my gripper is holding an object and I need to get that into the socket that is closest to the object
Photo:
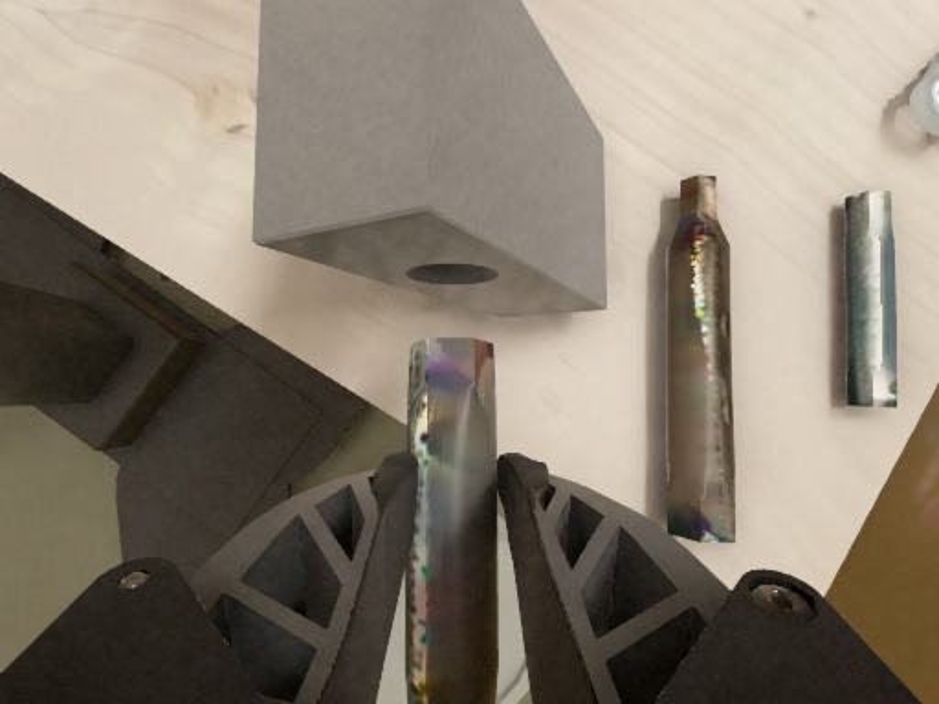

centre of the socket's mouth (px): (451, 275)
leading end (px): (452, 343)
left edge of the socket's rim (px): (404, 274)
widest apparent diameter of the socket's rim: 94 px
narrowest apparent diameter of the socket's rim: 21 px
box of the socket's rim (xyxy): [404, 263, 498, 284]
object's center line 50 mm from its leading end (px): (452, 582)
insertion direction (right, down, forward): [0.00, -1.00, 0.08]
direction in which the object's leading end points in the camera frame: [-0.01, -0.99, 0.13]
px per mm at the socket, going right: 4.3
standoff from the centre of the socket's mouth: 16.5 mm
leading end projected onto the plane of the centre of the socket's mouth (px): (452, 269)
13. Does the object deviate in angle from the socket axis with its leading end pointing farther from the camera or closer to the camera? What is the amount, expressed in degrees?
farther, 3°
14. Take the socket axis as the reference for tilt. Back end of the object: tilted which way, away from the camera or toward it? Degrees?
Toward the camera, 3°
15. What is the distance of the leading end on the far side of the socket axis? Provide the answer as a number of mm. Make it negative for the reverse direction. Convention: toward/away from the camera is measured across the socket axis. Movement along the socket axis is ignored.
-5.6
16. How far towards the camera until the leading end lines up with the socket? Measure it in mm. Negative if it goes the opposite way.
-5.6
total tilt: 3°
